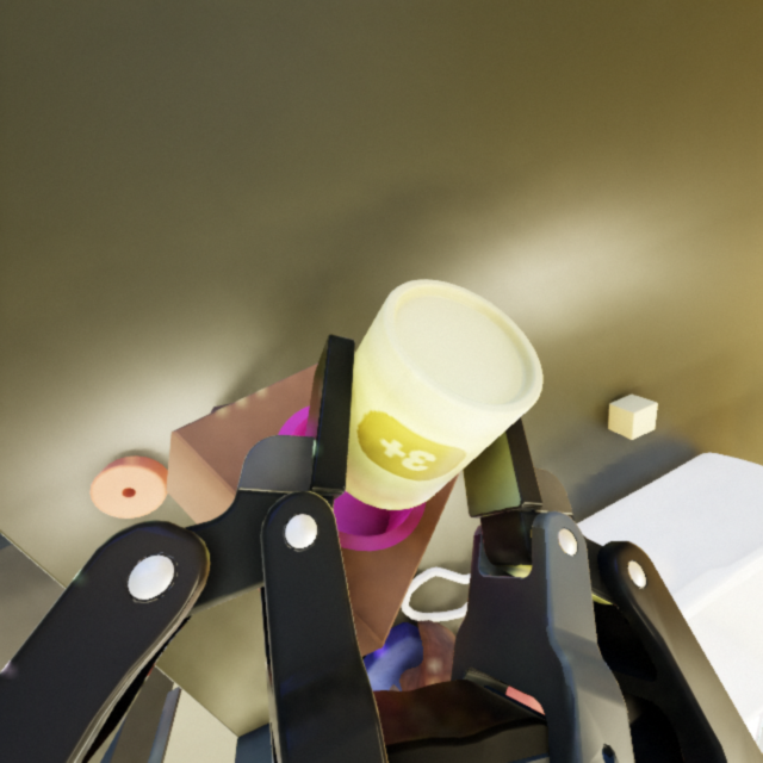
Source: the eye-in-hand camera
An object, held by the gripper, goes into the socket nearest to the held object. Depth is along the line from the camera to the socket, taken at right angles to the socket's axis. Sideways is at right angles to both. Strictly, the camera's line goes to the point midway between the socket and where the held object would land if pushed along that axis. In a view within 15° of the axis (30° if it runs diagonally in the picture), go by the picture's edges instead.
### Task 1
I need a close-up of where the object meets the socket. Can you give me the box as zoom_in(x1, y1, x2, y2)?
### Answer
zoom_in(170, 290, 550, 670)
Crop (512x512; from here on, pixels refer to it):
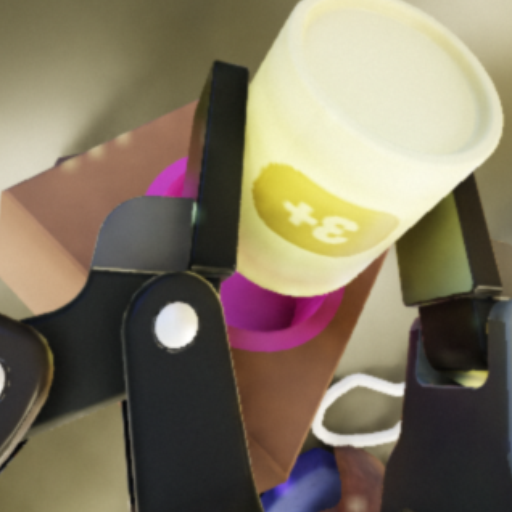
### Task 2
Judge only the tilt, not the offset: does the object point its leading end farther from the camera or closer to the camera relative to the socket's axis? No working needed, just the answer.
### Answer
farther
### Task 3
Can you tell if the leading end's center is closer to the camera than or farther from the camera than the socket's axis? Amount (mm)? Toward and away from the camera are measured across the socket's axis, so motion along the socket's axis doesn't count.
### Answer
farther, 2.5 mm
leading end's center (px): (293, 197)
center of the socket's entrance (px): (251, 233)
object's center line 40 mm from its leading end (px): (373, 97)
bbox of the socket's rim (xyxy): [156, 161, 332, 331]
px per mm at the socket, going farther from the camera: 2.9
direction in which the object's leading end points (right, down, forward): [-0.33, 0.57, 0.75]
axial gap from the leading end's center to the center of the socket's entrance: 17.2 mm
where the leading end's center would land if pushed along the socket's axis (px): (264, 234)
